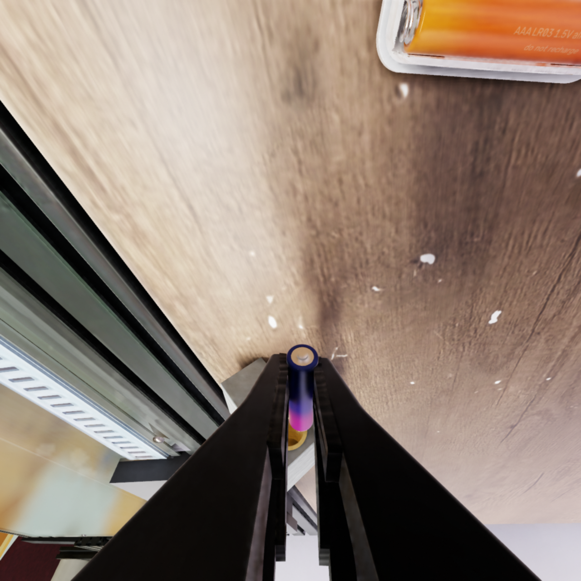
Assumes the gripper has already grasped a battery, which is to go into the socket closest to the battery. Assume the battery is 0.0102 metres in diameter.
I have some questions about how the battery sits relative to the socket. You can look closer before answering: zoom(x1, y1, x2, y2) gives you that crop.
zoom(240, 350, 360, 470)
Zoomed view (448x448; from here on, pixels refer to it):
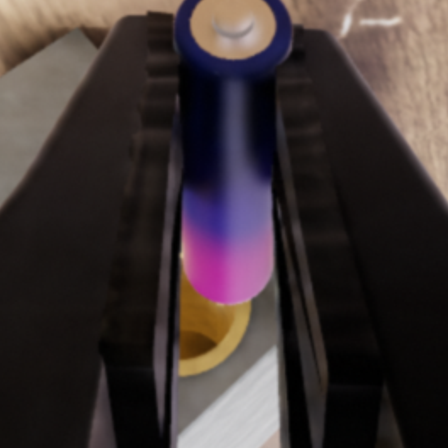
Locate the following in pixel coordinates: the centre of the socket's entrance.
(180, 298)
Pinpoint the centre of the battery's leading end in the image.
(227, 260)
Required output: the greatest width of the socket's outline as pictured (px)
118 px
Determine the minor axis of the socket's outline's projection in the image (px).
112 px
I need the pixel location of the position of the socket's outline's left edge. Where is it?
(124, 298)
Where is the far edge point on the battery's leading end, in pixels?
(226, 216)
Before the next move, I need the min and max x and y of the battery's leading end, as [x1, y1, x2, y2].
[182, 216, 273, 307]
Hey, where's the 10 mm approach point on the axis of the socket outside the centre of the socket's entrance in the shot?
(179, 261)
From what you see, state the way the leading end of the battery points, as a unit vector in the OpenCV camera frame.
[0.02, 0.77, 0.64]
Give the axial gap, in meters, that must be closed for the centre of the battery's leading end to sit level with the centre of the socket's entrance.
0.012 m
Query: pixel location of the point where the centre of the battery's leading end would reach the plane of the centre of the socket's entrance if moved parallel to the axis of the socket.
(226, 304)
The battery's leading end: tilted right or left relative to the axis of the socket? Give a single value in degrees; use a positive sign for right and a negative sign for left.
0
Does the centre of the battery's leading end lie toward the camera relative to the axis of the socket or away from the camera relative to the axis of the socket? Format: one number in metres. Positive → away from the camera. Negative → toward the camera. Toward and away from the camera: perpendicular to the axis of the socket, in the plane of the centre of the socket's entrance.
-0.001
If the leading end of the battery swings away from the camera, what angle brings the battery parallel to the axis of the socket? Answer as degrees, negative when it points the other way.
+1
